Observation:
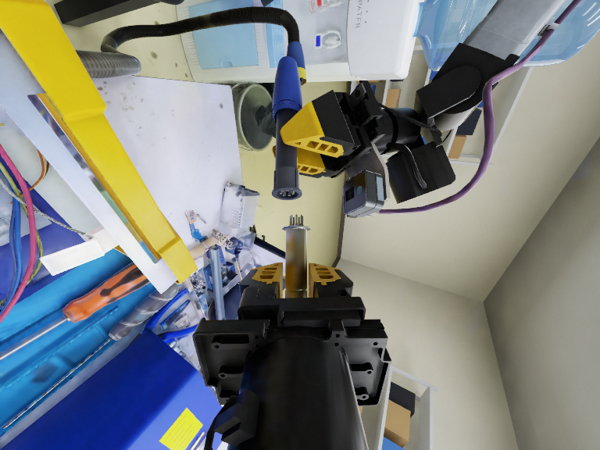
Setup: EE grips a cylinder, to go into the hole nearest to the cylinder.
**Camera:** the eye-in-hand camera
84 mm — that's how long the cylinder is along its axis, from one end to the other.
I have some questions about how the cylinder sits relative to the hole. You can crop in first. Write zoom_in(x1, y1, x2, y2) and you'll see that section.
zoom_in(230, 160, 330, 260)
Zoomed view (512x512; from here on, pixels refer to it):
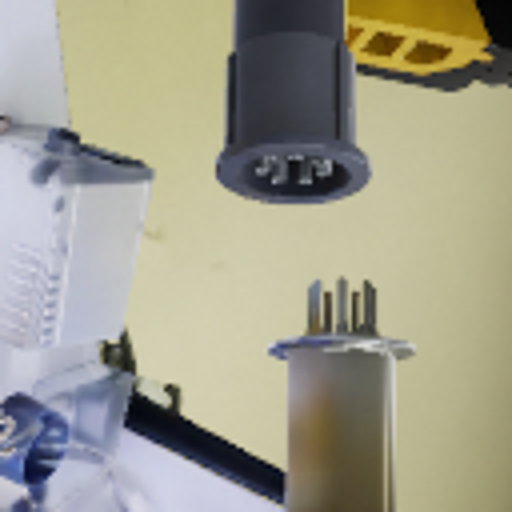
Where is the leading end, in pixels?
[342, 284]
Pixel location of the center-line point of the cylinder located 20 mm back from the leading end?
[341, 385]
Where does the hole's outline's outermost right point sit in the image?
[349, 178]
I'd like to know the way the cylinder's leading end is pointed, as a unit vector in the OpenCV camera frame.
[0.00, -0.98, 0.18]
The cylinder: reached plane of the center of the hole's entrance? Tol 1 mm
No
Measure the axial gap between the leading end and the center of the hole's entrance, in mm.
18.5
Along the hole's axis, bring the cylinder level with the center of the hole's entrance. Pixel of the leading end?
[341, 196]
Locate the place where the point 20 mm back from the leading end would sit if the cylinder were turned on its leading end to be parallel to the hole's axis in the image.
[342, 384]
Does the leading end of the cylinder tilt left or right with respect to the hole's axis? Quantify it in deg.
0°
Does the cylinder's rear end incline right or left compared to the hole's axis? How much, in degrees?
0°
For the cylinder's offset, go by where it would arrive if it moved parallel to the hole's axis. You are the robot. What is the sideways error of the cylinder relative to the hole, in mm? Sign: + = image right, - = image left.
+9.5 mm
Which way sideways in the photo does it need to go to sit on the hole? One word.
left
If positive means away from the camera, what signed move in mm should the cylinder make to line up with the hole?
-9.6 mm
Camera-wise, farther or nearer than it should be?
Farther
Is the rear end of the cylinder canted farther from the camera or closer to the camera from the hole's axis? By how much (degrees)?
4° farther
